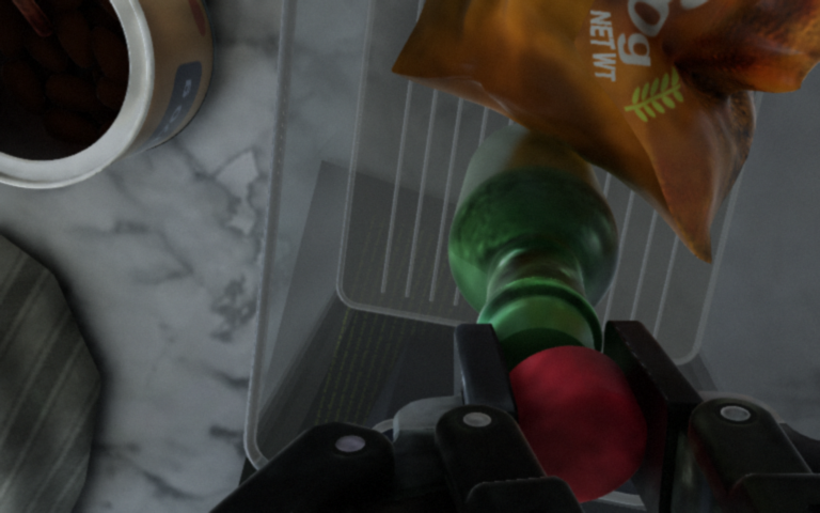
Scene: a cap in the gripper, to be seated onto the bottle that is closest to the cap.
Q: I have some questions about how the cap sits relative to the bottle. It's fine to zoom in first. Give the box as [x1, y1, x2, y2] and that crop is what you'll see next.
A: [420, 253, 680, 513]
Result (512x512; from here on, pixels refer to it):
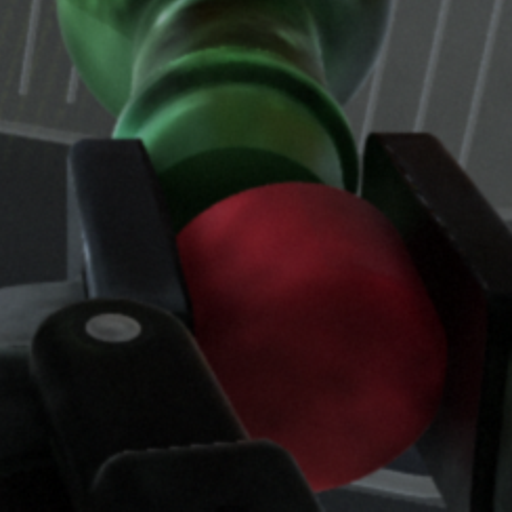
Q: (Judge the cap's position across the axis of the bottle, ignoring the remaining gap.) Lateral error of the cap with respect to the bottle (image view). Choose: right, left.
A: Right
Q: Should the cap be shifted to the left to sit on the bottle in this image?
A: Yes
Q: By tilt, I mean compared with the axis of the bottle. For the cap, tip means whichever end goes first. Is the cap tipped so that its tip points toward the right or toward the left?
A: Its tip points toward the left.
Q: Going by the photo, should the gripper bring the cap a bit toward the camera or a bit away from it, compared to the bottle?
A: A bit toward the camera, 2.1 mm.
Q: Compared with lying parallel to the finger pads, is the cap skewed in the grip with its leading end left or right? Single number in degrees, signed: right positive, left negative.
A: -1
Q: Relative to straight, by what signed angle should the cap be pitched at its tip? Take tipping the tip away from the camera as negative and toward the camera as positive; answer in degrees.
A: -11°
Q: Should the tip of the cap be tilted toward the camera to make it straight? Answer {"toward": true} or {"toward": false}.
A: {"toward": false}
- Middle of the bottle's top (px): (237, 253)
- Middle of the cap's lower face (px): (278, 293)
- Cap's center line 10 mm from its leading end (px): (303, 362)
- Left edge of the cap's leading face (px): (147, 313)
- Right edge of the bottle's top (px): (353, 245)
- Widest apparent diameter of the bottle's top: 229 px
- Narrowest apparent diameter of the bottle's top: 207 px
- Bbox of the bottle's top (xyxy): [124, 147, 352, 355]
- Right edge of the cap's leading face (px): (410, 272)
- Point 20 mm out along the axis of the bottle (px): (243, 355)
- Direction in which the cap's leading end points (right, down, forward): [-0.06, -0.44, 0.89]
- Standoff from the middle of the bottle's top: 0.0047 m
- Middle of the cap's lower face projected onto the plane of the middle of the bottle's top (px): (276, 270)
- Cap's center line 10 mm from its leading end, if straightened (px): (284, 345)
